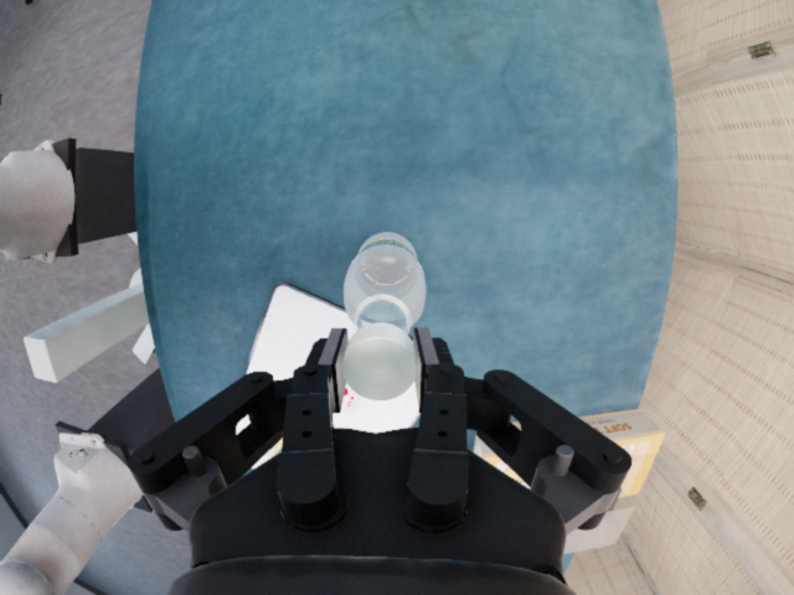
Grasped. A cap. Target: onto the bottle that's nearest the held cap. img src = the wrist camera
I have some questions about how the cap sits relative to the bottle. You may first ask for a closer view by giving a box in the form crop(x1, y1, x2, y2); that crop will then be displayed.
crop(340, 290, 470, 420)
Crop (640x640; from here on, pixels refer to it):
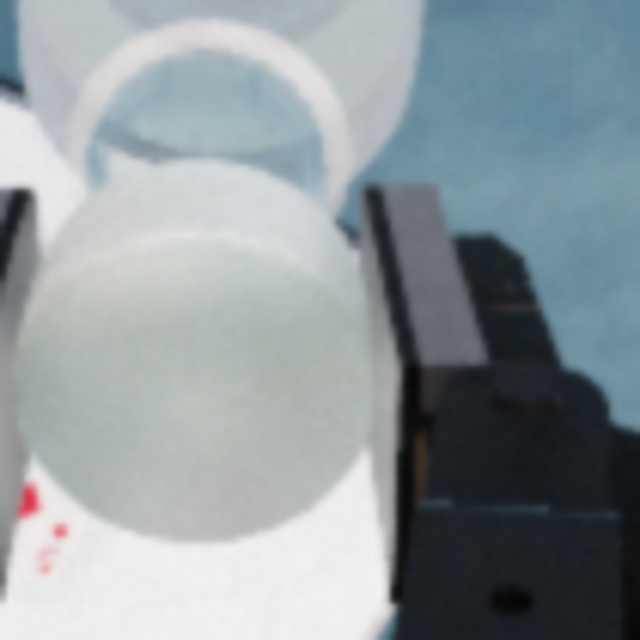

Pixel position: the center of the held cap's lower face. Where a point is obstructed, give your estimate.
(199, 309)

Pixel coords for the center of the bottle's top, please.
(204, 217)

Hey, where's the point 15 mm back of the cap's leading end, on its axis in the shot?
(195, 390)

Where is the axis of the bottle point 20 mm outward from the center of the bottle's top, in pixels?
(198, 299)

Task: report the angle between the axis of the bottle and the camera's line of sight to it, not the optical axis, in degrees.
21.6°

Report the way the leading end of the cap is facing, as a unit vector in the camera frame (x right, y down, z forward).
[-0.02, -0.32, 0.95]

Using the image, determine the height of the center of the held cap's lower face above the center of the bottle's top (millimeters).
13.9 mm

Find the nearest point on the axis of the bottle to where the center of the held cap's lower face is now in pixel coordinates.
(200, 272)

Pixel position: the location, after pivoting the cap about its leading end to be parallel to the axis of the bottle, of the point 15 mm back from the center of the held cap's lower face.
(195, 382)

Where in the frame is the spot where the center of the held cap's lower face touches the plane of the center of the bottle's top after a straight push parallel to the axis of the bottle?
(203, 251)

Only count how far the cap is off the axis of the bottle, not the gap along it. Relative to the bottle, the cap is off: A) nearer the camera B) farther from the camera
B

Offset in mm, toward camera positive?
-3.7 mm

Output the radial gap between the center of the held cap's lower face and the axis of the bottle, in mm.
3.7 mm
